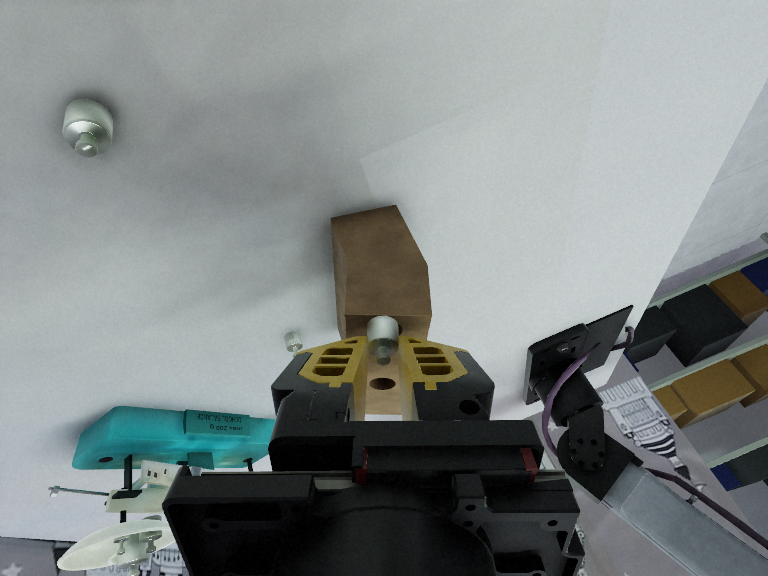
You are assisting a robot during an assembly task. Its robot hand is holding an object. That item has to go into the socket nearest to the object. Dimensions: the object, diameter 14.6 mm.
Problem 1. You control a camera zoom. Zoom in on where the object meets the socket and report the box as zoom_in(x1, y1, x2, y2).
zoom_in(350, 280, 460, 390)
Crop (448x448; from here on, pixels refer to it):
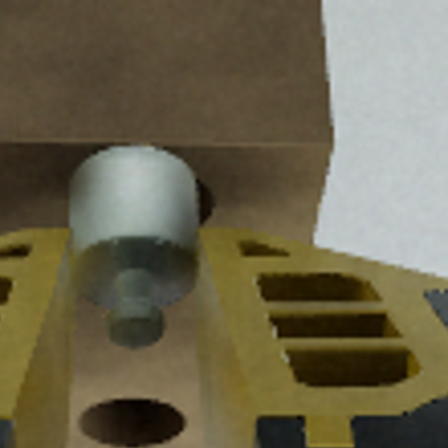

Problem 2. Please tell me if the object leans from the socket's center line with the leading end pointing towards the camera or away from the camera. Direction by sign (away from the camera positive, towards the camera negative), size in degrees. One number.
4.6

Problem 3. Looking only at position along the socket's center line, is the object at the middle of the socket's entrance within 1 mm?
yes
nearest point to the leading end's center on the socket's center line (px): (149, 210)
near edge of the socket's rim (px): (149, 167)
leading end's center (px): (133, 183)

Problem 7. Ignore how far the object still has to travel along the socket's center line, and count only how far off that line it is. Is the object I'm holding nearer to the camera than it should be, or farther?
It's nearer than it should be.

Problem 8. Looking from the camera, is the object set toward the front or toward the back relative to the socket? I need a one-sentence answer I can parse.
It is set toward the front.
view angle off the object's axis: 51.2°
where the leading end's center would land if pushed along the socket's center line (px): (133, 178)
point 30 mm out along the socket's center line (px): (151, 439)
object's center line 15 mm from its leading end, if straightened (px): (133, 297)
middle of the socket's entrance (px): (149, 205)
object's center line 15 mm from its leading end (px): (134, 290)
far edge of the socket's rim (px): (149, 240)

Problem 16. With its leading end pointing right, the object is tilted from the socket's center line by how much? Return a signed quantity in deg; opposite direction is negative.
-0.7
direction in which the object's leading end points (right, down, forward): [-0.02, -0.72, 0.69]
